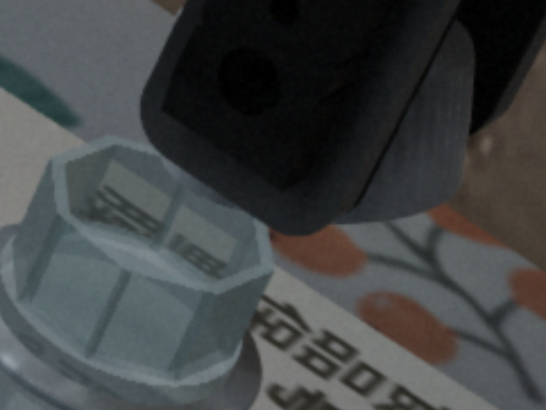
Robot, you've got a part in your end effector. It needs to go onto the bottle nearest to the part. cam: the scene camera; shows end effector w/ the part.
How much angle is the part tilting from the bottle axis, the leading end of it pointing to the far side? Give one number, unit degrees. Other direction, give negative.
-7

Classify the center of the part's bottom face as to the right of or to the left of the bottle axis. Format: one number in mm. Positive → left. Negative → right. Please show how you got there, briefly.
Leading end at [312, 165], bottle at [162, 212]
Gap along the axis ≈ 9.5 mm
Pushed straight on, it lands at [275, 240]
Its miss has a component of 114.2 px right
Scale that way ≈ 10.18 px/mm
Offset = 114.2 / 10.18 = 11.2 mm
So: -11.2

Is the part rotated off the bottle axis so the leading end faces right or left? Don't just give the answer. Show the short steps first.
Leading end at [312, 165]
10 mm back along its center line: [320, 70]
If it were straight, that would be at [351, 84]
The difference has a component of 34.2 px left
At about 10.35 px/mm, that's 34.2 / 10.35 = 3.3 mm
Its top leans asin(3.3 / 10) = 19° that way, so its leading end points right
So: Right

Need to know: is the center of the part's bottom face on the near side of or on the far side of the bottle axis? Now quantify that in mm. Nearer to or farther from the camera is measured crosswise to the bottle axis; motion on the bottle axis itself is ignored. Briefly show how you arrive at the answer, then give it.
Leading end at [312, 165], bottle at [162, 212]
Gap along the axis ≈ 9.5 mm
Pushed straight on, it lands at [275, 240]
Its miss has a component of 22.9 px to the far side
Scale that way ≈ 5.28 px/mm
Offset = 22.9 / 5.28 = 4.3 mm
So: Far side, 4.3 mm

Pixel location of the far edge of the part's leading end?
[341, 113]

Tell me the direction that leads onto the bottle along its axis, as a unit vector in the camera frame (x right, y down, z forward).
[-0.35, 0.78, 0.52]
